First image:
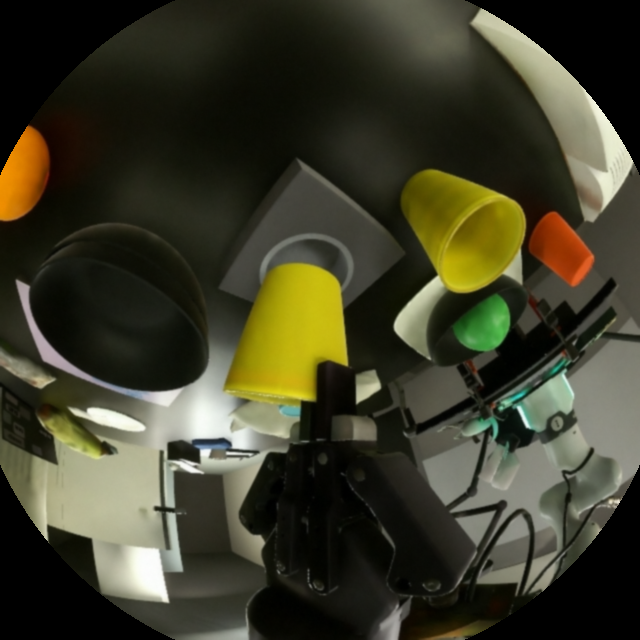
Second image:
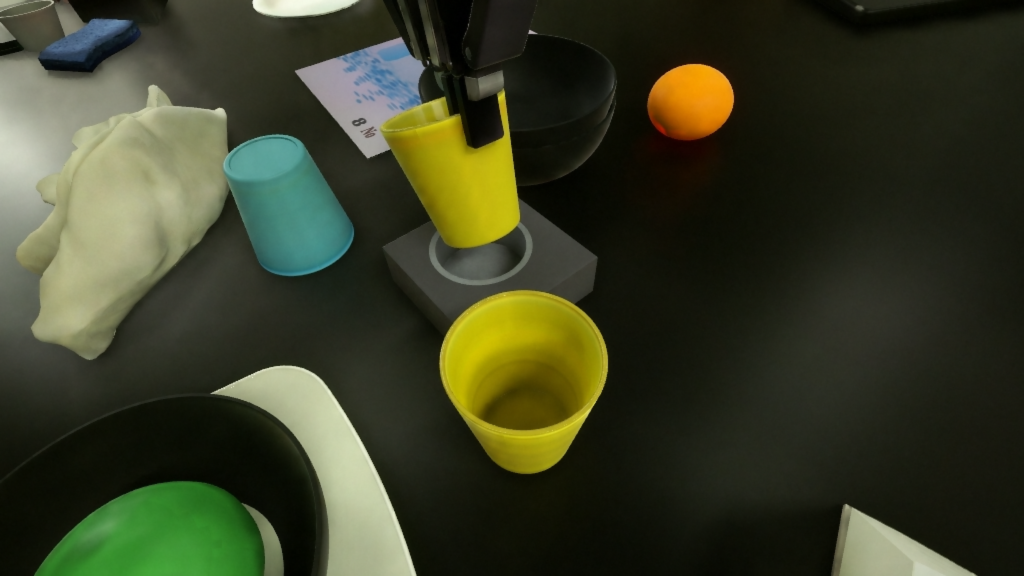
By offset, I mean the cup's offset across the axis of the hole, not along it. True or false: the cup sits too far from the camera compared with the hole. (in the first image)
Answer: False
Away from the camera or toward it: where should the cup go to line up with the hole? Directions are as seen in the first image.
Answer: Away from it
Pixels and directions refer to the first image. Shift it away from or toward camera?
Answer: Away
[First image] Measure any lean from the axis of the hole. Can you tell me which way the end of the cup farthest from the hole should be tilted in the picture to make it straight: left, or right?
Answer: Right
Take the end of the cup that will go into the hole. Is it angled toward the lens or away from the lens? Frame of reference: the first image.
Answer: Toward the lens
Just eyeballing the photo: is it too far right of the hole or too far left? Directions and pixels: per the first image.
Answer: It's too far left.
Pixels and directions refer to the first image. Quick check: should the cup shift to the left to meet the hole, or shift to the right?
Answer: It should shift to the right.
